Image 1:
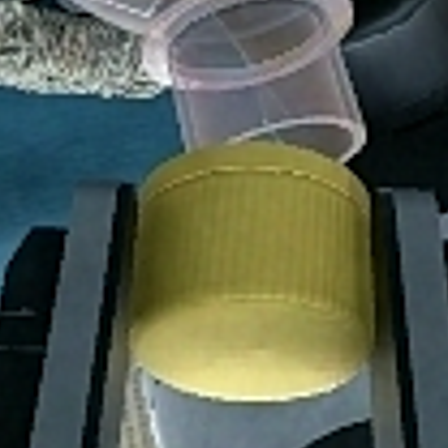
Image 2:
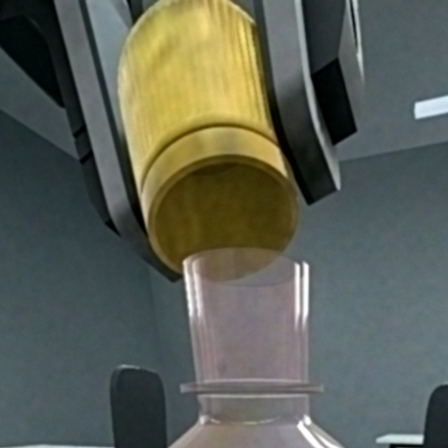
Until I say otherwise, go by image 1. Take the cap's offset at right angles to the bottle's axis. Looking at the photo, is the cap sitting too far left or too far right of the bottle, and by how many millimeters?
Too far left, 5.1 mm
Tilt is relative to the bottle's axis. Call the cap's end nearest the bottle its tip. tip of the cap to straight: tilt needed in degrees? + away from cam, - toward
-13.9°
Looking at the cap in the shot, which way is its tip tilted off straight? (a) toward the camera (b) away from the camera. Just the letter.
b
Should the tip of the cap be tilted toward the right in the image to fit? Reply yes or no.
no
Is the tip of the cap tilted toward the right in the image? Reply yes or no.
yes
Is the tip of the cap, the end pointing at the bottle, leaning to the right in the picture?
Yes
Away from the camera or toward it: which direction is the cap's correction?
Away from the camera.
